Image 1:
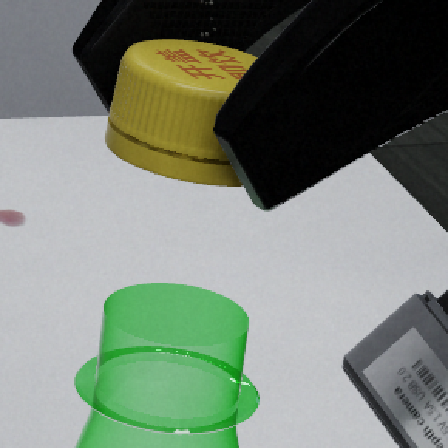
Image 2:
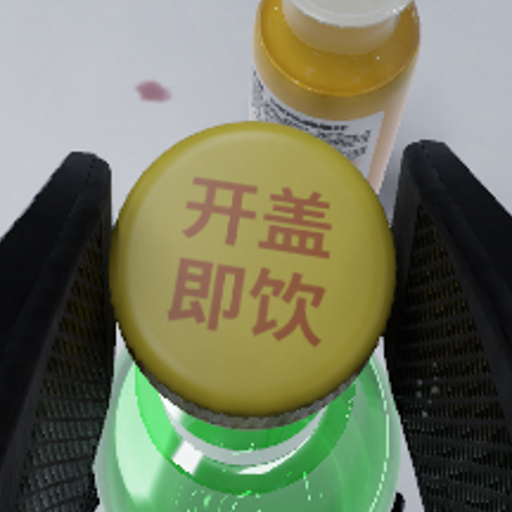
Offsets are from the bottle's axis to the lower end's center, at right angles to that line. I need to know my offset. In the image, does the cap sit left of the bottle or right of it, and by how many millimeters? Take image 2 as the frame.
Right of it, 0.7 mm

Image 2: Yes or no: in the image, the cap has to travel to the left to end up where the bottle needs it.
Yes

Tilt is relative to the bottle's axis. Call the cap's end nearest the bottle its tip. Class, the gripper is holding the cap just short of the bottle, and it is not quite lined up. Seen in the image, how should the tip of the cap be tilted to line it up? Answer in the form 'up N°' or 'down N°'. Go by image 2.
down 6°

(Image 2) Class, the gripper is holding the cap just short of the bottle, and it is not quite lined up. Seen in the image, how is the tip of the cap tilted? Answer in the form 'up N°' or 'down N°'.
up 6°

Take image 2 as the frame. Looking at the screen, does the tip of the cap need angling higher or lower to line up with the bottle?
Lower
